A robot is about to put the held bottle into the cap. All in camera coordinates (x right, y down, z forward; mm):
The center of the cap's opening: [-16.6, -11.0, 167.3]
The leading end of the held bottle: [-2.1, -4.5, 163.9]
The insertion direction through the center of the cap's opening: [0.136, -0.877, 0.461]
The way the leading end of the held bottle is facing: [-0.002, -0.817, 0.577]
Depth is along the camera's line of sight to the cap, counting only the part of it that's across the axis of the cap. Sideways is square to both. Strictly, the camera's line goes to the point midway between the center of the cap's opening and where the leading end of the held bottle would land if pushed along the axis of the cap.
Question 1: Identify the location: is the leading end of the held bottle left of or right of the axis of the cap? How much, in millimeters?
Right, 15.2 mm
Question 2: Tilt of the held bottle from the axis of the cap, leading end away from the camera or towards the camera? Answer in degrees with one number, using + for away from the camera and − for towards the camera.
9
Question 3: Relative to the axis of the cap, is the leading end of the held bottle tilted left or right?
Left
